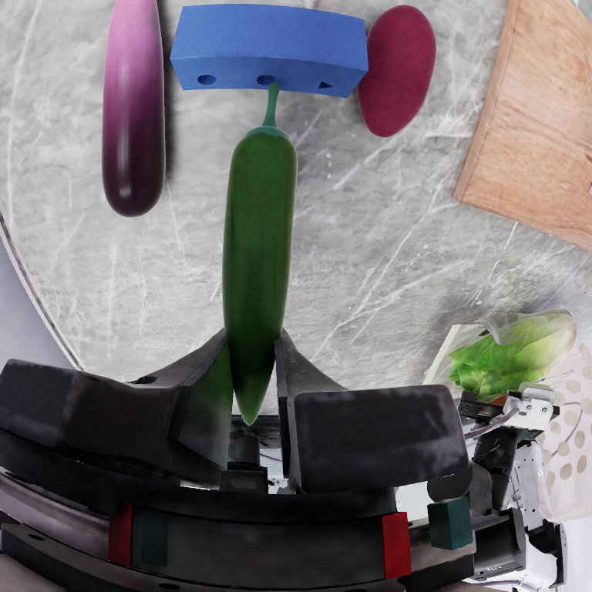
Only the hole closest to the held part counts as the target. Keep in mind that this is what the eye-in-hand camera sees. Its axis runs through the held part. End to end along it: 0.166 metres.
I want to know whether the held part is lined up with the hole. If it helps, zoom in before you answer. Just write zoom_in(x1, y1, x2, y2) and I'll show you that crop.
zoom_in(230, 50, 330, 150)
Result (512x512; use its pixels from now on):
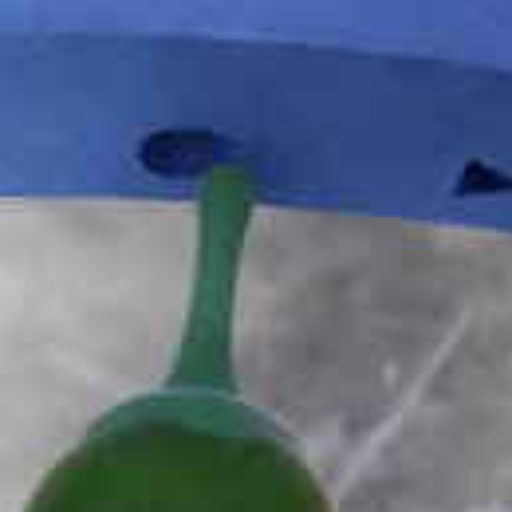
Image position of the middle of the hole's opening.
(186,153)
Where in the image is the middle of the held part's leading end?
(229,175)
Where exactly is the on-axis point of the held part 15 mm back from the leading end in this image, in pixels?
(212,320)
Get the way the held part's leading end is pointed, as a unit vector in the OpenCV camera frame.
[0.08, -0.98, -0.18]
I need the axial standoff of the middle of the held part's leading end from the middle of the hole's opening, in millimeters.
2.0
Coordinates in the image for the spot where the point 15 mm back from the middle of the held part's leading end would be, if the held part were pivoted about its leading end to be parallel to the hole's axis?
(221,320)
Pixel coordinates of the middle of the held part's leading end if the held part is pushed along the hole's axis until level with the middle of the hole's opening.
(230,157)
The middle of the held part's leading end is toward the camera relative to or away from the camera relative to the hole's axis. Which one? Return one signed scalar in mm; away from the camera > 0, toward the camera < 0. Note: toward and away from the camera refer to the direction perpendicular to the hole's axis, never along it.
0.5
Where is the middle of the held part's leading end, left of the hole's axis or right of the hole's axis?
Right
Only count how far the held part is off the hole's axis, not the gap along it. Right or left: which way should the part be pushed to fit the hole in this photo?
It should be pushed to the left.
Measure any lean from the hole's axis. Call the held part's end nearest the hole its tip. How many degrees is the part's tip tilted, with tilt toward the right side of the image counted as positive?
3.1°
